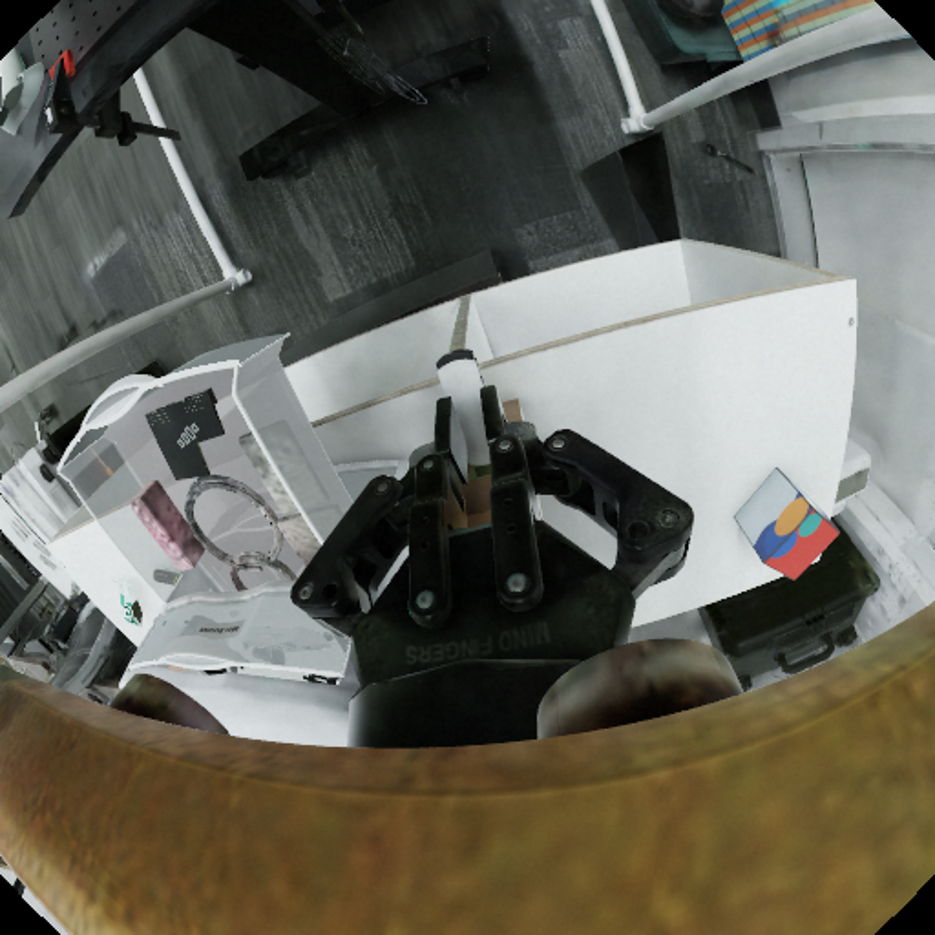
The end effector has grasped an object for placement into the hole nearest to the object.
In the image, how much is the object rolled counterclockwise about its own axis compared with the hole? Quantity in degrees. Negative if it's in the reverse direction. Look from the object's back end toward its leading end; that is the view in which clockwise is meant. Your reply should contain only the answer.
0

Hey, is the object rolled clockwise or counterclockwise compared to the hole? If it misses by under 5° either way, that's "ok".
ok

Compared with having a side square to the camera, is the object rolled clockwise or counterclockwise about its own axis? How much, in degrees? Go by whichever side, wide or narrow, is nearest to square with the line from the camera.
clockwise, 8°

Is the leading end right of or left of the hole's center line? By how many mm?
left, 0.4 mm

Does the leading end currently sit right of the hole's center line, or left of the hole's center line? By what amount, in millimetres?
left, 0.4 mm

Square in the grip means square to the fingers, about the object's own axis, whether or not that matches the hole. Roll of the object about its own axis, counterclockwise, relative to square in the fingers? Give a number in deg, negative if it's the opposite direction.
0

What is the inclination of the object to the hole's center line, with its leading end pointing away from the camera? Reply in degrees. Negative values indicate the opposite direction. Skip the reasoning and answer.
-7

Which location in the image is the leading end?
[489, 463]

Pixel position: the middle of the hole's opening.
[491, 468]

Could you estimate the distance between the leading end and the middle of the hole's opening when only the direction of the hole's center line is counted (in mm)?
1.8 mm

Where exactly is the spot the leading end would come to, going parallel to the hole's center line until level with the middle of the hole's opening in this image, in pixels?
[490, 466]

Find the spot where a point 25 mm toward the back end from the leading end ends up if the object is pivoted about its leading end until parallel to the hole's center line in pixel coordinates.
[474, 418]
